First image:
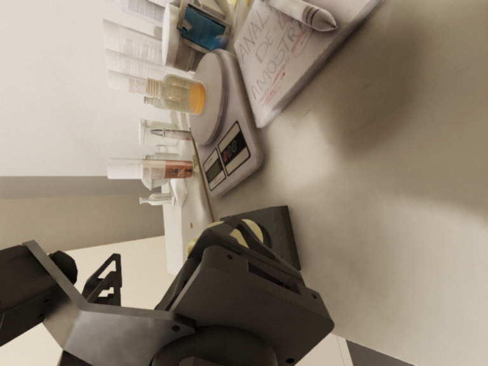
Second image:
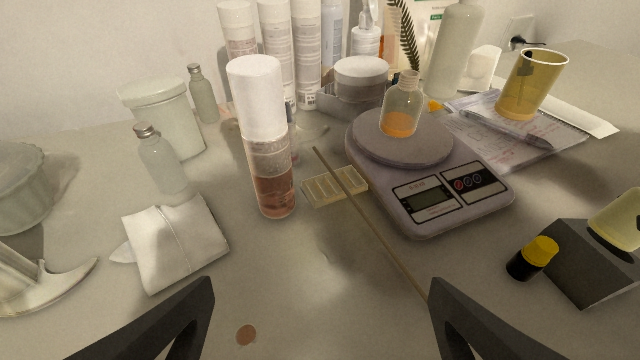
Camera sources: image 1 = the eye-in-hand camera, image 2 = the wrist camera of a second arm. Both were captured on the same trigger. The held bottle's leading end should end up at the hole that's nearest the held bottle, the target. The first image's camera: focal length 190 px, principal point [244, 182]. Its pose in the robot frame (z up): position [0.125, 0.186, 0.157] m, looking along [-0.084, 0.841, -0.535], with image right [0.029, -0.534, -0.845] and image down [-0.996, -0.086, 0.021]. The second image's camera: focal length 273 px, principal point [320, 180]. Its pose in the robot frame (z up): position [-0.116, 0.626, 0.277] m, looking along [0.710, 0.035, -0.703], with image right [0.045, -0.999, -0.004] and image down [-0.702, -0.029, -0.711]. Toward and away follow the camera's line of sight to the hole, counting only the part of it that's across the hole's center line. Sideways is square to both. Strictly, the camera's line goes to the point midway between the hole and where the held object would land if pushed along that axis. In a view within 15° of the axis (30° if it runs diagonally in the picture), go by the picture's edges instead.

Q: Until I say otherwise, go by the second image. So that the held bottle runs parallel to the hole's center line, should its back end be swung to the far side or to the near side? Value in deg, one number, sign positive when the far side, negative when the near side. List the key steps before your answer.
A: If it were straight, the held bottle would be seen about 77° from end-on
It's seen about 78° from end-on
Its back end leans 78 - 77 = 1° to the far side, so its leading end points to the near side
Final answer: -1
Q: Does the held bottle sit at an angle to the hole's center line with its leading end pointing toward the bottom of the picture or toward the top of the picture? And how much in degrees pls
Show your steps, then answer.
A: Leading end at [607, 236]
20 mm back along its center line: [627, 222]
If it were straight, that would be at [627, 223]
The difference has a component of 0.7 px toward the top of the picture
At about 1.42 px/mm, that's 0.7 / 1.42 = 0.5 mm
Its back end leans asin(0.5 / 20) = 1° that way, so its leading end points toward the bottom of the picture
Final answer: 1 degree down
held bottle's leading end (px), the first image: [247, 238]
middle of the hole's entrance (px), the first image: [253, 243]
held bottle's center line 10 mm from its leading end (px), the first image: [242, 239]
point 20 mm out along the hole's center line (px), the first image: [242, 246]
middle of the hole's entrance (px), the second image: [609, 244]
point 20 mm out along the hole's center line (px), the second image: [630, 231]
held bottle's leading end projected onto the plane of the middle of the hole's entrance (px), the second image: [602, 239]
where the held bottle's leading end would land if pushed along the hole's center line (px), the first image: [250, 237]
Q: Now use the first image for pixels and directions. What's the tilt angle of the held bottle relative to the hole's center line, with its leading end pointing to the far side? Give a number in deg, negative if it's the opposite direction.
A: +1
